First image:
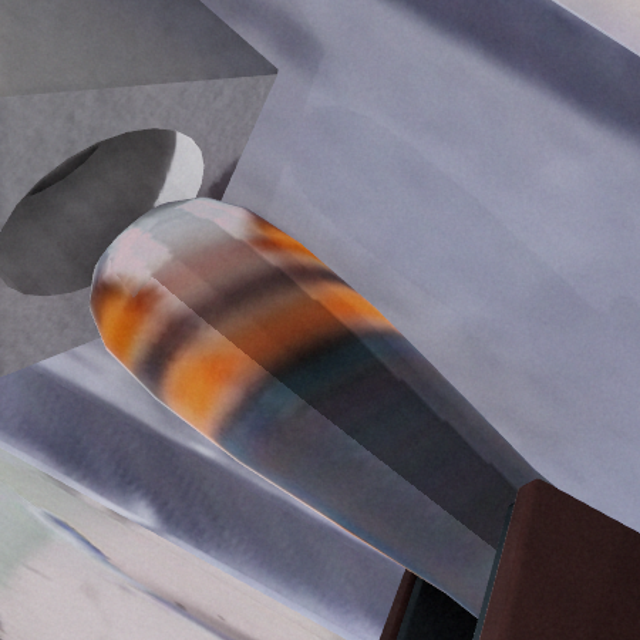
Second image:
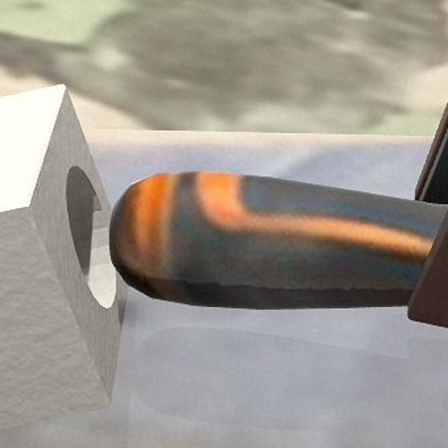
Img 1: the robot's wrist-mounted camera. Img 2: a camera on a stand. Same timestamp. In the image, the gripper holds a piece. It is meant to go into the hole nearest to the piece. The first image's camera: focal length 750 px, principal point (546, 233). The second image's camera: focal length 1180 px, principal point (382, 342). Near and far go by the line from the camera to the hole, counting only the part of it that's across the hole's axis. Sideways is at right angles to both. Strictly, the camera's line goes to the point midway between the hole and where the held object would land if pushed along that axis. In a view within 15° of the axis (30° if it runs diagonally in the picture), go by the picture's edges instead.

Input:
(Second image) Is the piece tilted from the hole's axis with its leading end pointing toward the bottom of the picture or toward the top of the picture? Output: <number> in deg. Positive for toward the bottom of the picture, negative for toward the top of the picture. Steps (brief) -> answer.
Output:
Leading end at (112, 232)
50 mm back along its center line: (353, 248)
If it were straight, that would be at (348, 183)
The difference has a component of 64.9 px toward the bottom of the picture
At about 4.87 px/mm, that's 64.9 / 4.87 = 13.3 mm
Its tail end leans asin(13.3 / 50) = 15° that way, so its leading end points toward the top of the picture
Answer: -15
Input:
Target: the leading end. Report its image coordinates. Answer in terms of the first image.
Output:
(129, 235)
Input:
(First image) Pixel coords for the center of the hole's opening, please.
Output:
(110, 214)
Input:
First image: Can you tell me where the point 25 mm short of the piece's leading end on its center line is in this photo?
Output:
(271, 350)
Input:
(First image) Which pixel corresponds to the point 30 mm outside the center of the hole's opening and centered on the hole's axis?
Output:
(257, 358)
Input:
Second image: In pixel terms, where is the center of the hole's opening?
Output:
(92, 237)
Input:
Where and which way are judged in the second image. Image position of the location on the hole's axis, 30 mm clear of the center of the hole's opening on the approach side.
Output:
(233, 207)
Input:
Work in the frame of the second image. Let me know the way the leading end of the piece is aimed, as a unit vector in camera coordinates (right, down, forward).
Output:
[-1.00, -0.07, 0.00]
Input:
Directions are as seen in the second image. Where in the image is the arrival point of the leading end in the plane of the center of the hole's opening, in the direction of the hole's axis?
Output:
(92, 237)
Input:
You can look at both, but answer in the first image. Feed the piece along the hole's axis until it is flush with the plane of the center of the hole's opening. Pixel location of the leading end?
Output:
(109, 215)
